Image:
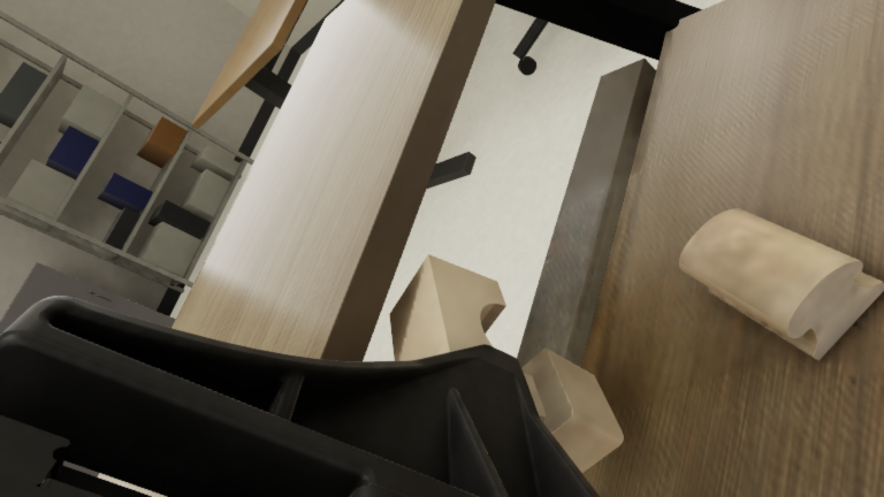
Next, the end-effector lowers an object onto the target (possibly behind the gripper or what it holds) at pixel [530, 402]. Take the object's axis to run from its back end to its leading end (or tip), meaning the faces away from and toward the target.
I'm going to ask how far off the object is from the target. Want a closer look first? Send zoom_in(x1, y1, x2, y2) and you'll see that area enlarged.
zoom_in(320, 190, 620, 490)
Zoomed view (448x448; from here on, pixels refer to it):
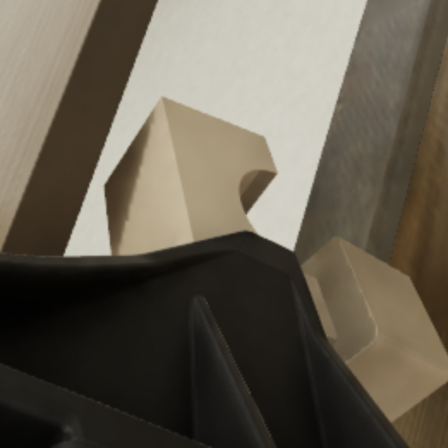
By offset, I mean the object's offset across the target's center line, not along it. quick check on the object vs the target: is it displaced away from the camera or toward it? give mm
toward the camera, 3 mm
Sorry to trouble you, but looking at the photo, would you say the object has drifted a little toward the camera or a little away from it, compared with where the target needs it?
toward
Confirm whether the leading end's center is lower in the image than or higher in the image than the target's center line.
higher
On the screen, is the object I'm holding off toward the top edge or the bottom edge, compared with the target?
top
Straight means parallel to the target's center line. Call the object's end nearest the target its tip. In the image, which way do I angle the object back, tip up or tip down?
Tip down
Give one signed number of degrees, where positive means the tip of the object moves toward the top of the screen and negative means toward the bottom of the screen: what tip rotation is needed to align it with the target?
-8
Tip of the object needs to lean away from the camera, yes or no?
Yes
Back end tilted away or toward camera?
away
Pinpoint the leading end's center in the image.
[260, 269]
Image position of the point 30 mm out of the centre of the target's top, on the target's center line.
[222, 272]
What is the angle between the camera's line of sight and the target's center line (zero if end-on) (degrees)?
46°
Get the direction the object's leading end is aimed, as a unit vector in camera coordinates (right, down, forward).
[0.86, 0.34, 0.38]
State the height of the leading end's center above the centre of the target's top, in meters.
0.023 m
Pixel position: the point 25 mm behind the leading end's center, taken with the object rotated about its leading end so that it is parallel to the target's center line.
[176, 226]
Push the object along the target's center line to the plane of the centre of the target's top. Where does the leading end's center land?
[329, 304]
